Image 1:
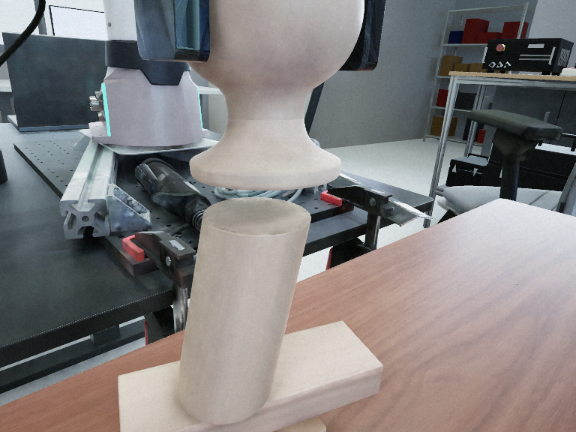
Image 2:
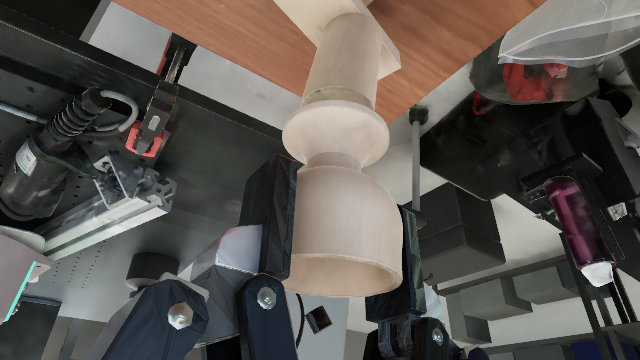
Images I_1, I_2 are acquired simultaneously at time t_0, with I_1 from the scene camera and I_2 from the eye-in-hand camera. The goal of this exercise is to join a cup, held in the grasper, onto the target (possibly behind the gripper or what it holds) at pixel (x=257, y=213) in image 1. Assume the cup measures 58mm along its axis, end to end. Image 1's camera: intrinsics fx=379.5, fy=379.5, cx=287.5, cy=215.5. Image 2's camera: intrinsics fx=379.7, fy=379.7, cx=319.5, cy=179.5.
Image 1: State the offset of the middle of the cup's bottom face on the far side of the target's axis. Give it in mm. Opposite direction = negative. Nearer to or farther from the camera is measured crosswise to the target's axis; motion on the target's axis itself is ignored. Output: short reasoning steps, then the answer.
Image 1: leading end at (266, 173), target at (257, 213)
Image 2: leading end at (335, 134), target at (336, 115)
Let g be the gap along the axis, d the offset away from image 1's camera, and s the offset to the right in image 1
s ≈ 2.2 mm
In image 1 it looks 11.2 mm out along the axis: 0.94 g + 0.35 d = 11.2
In image 2 it looks -0.1 mm across the axis (right is positive): -0.96 d - 0.27 s = -0.1
Solving: g = 12.1 mm, d = -0.5 mm
=> -0.5

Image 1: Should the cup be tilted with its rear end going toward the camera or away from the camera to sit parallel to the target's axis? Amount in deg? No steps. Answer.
3° toward

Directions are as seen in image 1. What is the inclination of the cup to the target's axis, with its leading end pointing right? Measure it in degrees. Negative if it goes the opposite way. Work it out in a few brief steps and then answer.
Leading end at (266, 173)
30 mm back along its center line: (265, 58)
If it were straight, that would be at (270, 58)
The difference has a component of 5.0 px left
At about 3.94 px/mm, that's 5.0 / 3.94 = 1.3 mm
Its rear end leans asin(1.3 / 30) = 2° that way, so its leading end points right
=> 2

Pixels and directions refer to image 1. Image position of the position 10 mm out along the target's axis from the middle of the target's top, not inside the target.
(258, 180)

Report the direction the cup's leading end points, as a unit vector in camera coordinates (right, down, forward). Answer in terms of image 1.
[-0.01, 0.95, 0.31]

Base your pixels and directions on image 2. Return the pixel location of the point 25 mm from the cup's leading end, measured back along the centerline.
(332, 190)

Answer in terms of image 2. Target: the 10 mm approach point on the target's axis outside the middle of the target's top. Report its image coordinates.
(336, 133)

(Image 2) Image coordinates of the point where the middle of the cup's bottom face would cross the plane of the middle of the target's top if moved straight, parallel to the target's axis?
(335, 111)

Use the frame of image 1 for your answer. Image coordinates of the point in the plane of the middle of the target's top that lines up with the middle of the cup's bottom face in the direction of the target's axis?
(264, 214)
